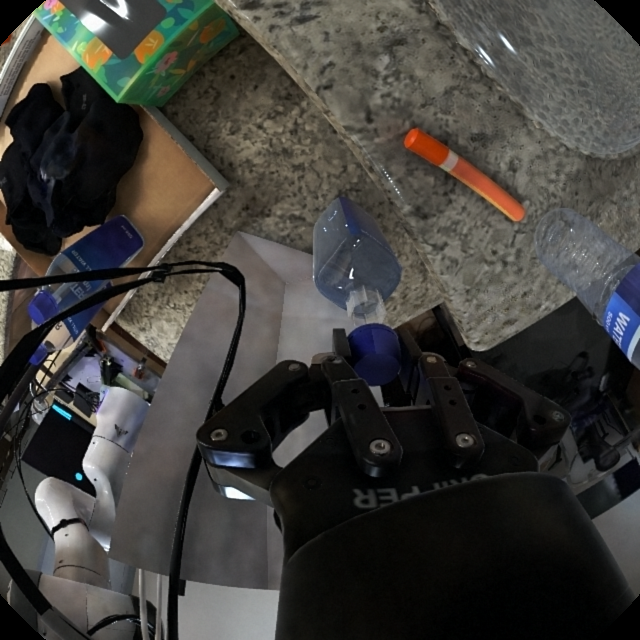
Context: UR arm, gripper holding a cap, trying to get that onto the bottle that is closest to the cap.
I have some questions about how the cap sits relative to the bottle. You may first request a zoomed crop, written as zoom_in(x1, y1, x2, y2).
zoom_in(300, 270, 430, 400)
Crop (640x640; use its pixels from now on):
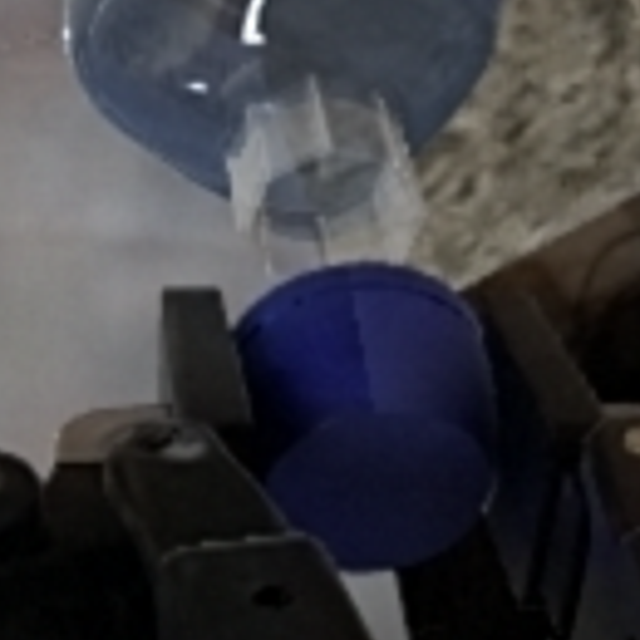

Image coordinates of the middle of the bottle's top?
(333, 223)

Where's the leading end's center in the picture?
(351, 364)

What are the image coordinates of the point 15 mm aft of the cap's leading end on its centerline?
(368, 454)

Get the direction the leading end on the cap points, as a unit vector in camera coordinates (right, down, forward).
[0.01, -0.60, 0.80]

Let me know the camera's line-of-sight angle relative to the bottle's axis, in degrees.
39

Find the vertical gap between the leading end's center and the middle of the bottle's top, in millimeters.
32.6

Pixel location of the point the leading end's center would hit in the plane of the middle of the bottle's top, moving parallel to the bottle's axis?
(317, 196)

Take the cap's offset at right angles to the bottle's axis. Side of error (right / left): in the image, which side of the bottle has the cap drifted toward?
Left

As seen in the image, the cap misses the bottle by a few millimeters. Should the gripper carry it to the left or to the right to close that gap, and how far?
To the right, 1.4 mm

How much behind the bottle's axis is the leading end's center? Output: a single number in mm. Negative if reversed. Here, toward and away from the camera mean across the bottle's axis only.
-5.0

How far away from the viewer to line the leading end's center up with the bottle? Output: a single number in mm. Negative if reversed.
5.0
